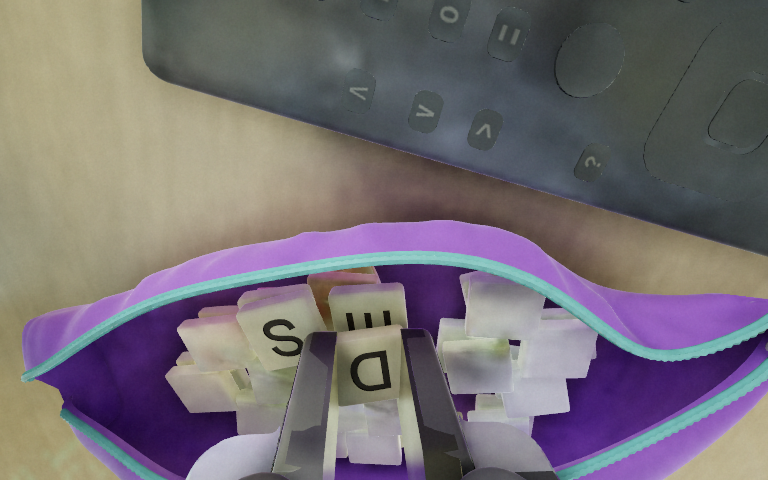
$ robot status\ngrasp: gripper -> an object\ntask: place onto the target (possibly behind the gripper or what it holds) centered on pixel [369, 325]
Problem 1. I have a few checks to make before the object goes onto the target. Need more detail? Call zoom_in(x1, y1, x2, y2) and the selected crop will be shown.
zoom_in(290, 240, 470, 420)
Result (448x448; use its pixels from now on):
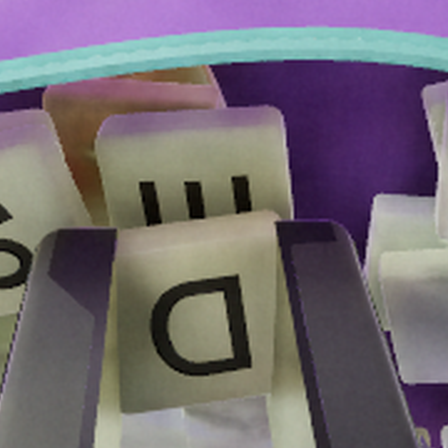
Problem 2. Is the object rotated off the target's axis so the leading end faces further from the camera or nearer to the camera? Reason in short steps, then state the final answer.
Leading end at [196, 298]
10 mm back along its center line: [198, 371]
If it were straight, that would be at [184, 379]
The difference has a component of 8.9 px nearer to the camera
At about 8.16 px/mm, that's 8.9 / 8.16 = 1.1 mm
Its tail end leans asin(1.1 / 10) = 6° that way, so its leading end points further from the camera
So: Further
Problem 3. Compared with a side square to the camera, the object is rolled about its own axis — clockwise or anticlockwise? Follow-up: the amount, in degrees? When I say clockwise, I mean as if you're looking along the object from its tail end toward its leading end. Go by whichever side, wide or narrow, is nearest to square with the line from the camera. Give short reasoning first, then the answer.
Across its leading end, its midline runs from [103, 311] to [289, 285]
Square to the camera, that would run from [101, 303] to [289, 293]
So it's rolled about 6° anticlockwise
So: 6 degrees anticlockwise
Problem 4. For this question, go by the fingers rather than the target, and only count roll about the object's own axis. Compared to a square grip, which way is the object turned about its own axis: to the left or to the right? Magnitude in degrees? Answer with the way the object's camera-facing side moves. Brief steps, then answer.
Across its leading end, its midline runs from [103, 311] to [289, 285]
Square in the fingers, that would run from [101, 300] to [289, 296]
So it's rolled about 8° to the left
So: 8 degrees left
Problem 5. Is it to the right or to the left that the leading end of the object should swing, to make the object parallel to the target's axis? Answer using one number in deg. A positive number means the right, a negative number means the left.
7
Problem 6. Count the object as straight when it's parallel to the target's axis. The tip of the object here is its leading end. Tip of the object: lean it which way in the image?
Right
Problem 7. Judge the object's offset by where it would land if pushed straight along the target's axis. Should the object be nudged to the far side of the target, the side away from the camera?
No
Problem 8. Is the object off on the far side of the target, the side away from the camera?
Yes
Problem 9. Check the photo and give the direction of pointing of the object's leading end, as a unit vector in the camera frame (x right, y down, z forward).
[-0.06, -0.32, 0.95]
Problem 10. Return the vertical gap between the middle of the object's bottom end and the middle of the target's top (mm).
4.1
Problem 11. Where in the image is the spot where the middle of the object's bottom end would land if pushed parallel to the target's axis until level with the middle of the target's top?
[200, 270]
